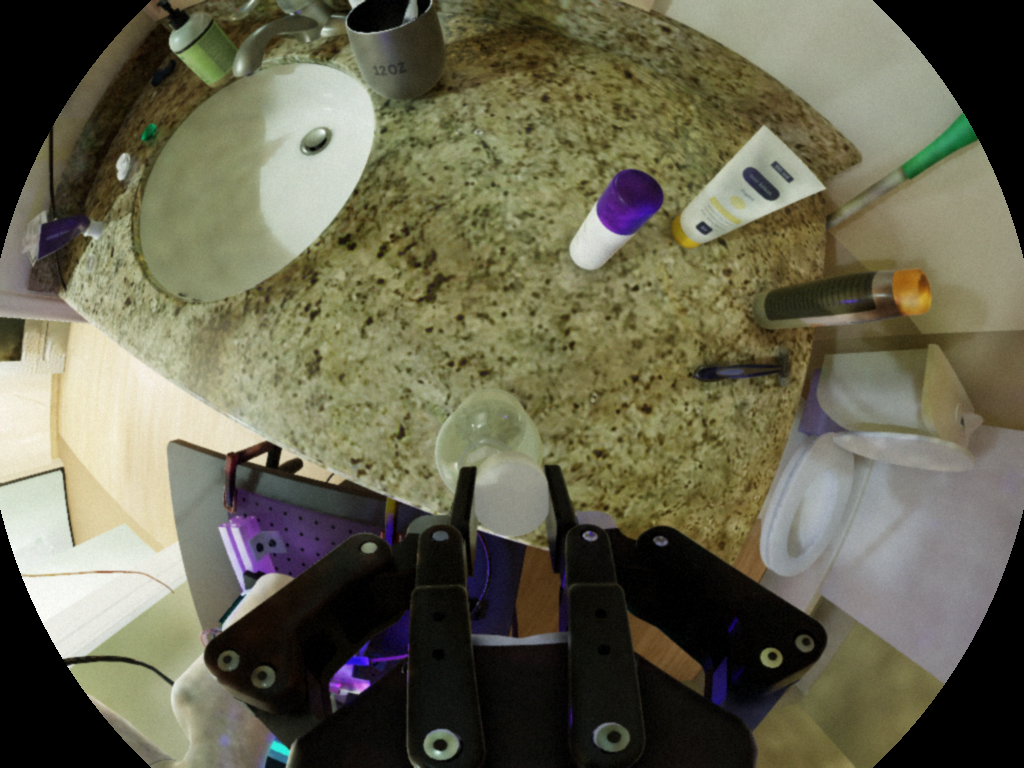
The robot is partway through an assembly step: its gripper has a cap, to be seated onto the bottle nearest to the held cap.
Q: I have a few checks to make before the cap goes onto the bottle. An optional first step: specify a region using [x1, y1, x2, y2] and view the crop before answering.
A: [450, 400, 620, 570]
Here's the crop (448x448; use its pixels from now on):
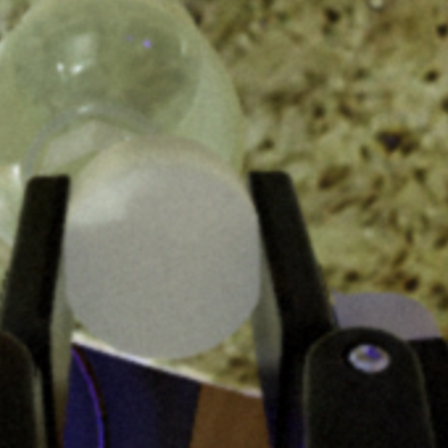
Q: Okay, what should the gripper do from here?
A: Shift the cap 9.3 mm left and 2.2 mm farther from the camera. Then slide it straight on.
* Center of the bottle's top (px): [97, 208]
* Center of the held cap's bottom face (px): [158, 226]
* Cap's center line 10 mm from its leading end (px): [161, 247]
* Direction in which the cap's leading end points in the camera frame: [-0.05, -0.02, 1.00]
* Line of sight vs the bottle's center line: 17.8°
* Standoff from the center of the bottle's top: 15.4 mm
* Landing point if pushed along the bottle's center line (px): [154, 195]
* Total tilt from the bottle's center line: 1.7°
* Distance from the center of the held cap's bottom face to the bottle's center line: 9.5 mm
